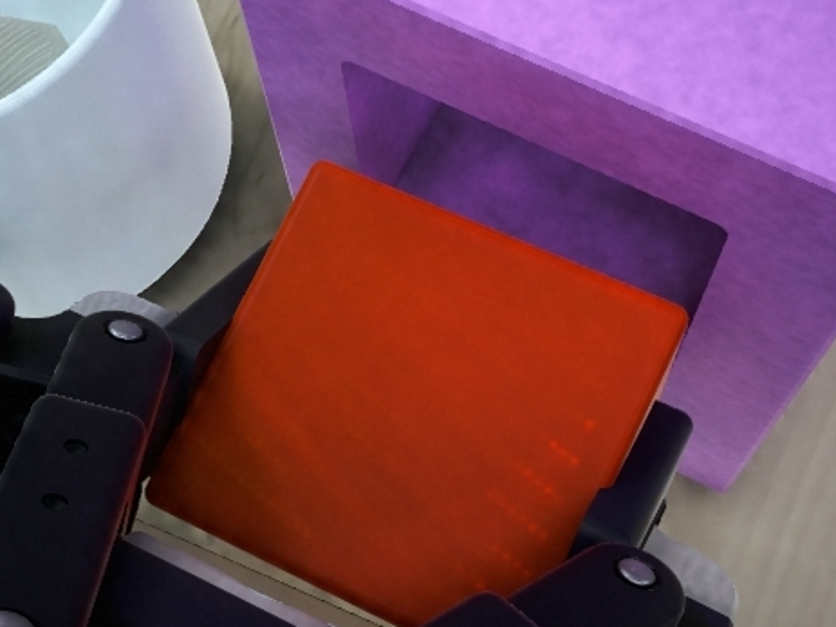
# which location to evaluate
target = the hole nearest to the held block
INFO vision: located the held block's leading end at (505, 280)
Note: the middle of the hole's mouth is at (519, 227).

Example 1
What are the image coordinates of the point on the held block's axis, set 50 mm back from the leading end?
(354, 599)
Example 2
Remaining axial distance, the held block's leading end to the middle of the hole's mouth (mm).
7.4 mm
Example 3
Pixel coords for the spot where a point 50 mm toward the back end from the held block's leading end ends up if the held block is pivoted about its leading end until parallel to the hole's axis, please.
(333, 586)
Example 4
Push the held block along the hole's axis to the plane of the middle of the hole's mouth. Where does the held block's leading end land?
(529, 238)
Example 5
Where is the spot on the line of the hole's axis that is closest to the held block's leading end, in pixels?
(495, 270)
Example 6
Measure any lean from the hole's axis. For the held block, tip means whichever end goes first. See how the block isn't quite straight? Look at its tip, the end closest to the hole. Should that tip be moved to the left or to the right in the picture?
Right
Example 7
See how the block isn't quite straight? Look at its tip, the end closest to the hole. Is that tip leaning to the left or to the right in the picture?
Left
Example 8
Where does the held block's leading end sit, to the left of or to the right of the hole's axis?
right
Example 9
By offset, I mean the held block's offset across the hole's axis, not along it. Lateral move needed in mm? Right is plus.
-1.9 mm
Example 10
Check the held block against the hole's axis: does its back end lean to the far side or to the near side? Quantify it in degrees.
far side, 5.8°
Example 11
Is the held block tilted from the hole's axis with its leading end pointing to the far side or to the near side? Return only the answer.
near side
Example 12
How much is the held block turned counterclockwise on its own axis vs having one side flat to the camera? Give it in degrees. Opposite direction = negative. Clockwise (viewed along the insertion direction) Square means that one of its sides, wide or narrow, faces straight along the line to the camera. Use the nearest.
8.2
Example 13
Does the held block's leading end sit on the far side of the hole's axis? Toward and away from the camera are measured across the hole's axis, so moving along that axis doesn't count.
yes
